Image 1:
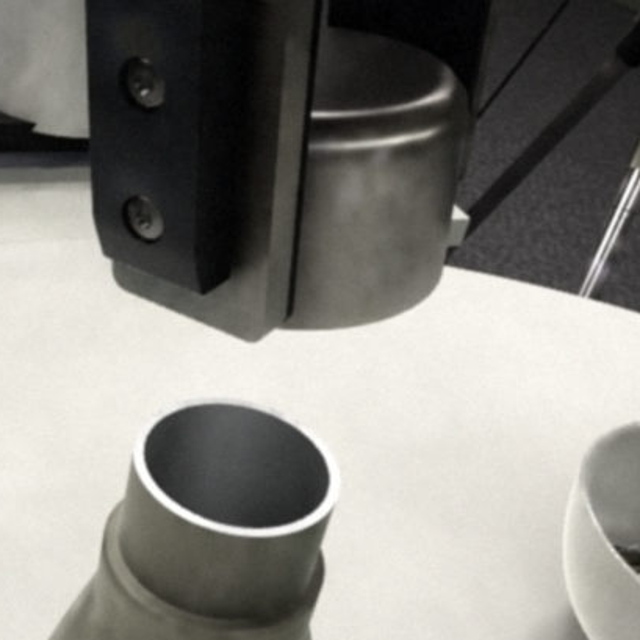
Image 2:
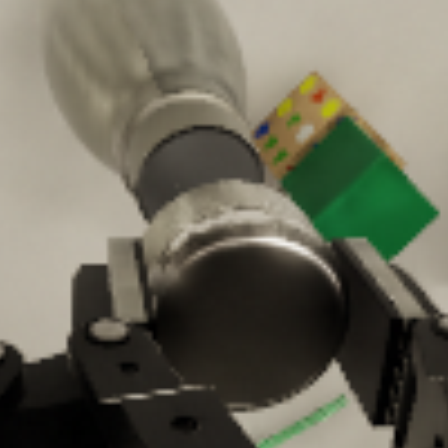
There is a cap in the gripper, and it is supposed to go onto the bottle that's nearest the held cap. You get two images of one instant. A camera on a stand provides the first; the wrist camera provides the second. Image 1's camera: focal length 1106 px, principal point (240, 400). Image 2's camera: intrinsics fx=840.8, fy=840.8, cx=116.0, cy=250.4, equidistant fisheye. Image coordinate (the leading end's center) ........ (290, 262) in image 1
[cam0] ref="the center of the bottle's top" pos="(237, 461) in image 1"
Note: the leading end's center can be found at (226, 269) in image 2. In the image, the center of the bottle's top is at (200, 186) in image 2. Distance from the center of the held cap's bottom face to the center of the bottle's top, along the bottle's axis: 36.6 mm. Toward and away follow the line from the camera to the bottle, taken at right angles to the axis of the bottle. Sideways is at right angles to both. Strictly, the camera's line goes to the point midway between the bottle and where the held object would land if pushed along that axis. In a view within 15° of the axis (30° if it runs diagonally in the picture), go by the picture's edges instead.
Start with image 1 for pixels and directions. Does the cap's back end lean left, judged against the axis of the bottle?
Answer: yes
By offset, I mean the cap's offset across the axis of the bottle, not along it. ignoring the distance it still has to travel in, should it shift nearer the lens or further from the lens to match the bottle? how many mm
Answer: further from the lens, 3 mm
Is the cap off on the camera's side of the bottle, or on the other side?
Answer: the camera's side
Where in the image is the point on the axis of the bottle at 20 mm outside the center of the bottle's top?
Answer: (264, 354)
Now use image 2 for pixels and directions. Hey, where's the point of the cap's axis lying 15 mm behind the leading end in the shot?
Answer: (240, 300)
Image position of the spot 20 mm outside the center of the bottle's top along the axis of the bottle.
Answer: (219, 225)
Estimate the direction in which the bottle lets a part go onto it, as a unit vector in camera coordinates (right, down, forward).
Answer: [-0.12, -0.50, 0.86]
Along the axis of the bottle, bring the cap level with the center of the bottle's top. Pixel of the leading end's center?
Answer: (191, 191)
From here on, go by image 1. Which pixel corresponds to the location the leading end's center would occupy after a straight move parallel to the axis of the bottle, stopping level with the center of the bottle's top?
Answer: (237, 472)
